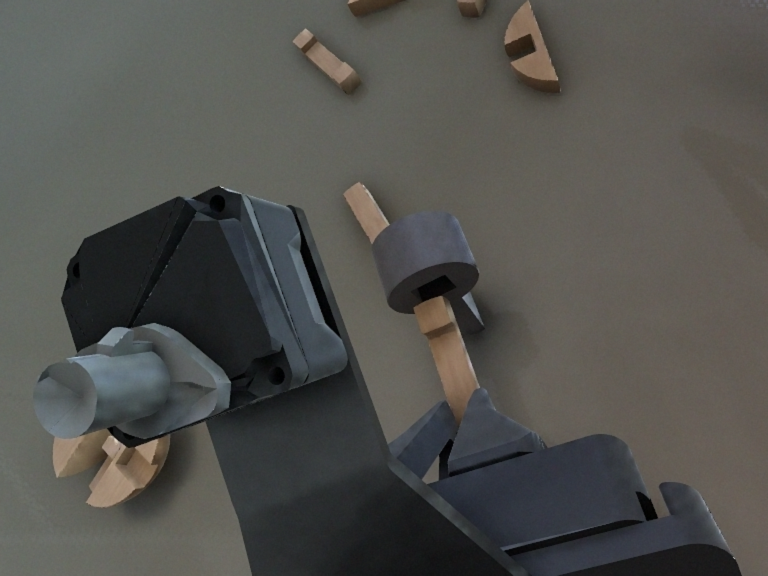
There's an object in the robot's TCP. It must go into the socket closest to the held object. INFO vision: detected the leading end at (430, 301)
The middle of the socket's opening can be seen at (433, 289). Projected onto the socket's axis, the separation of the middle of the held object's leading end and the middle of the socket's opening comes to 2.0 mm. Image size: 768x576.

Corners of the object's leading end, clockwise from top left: (411, 304), (440, 291), (448, 298), (420, 310)
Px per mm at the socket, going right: 2.8
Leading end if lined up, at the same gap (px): (435, 294)
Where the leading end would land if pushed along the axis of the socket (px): (428, 296)
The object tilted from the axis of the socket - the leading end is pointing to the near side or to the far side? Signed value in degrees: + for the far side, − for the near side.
-7
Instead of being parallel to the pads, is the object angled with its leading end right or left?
Left
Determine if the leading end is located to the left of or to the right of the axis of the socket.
Left
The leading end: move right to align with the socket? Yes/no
Yes
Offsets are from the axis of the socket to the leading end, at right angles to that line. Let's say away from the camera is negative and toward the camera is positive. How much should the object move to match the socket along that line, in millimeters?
+3.9 mm
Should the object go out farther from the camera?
No
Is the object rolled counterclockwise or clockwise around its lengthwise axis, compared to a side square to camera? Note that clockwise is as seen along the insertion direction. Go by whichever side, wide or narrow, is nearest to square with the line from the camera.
Counterclockwise
